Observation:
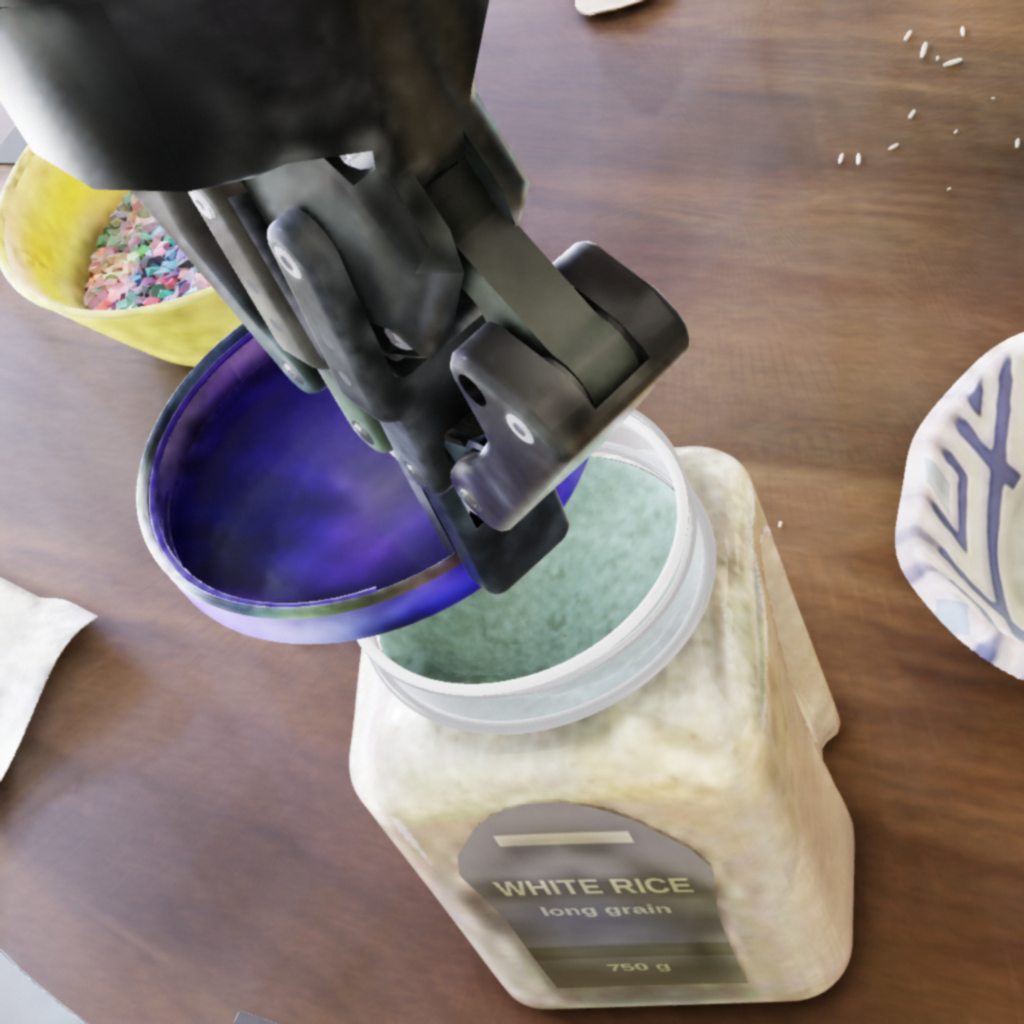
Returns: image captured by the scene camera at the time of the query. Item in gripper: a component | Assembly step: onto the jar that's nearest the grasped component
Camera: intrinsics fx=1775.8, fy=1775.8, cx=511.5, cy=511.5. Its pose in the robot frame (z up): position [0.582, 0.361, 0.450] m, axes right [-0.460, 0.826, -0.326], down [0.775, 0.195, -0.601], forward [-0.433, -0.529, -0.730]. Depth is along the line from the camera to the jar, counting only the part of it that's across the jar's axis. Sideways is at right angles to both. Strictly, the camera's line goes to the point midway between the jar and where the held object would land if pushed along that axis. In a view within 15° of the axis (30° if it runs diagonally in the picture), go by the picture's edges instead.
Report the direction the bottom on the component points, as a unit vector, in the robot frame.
[0.02, 0.00, -1.00]
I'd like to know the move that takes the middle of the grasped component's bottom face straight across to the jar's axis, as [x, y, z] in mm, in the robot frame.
[-8.3, 16.7, 0.0]
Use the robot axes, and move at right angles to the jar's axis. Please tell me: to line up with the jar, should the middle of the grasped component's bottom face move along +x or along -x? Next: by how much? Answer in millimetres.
-x, 8.3 mm
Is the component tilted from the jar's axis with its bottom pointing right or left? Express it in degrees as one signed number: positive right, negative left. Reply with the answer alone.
-1
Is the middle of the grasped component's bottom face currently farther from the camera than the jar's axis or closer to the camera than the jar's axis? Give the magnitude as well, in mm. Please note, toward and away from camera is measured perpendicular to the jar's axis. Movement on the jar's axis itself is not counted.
Farther, 8.4 mm
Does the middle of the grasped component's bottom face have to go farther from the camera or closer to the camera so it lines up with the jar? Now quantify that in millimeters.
Closer, 8.4 mm
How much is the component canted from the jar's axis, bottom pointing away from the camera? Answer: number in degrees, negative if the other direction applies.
-1
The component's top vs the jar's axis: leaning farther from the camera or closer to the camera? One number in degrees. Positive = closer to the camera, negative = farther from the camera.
-1
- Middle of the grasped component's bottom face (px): [377, 459]
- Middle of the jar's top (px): [508, 535]
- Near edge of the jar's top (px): [585, 661]
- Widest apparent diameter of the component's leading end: 464 px
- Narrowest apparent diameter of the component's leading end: 309 px
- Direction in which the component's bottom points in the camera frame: [0.32, 0.62, 0.72]
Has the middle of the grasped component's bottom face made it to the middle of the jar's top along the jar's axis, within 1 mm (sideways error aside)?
No
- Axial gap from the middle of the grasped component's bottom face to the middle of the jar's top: 33.2 mm
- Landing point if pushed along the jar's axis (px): [432, 548]
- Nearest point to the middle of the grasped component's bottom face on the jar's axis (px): [457, 443]
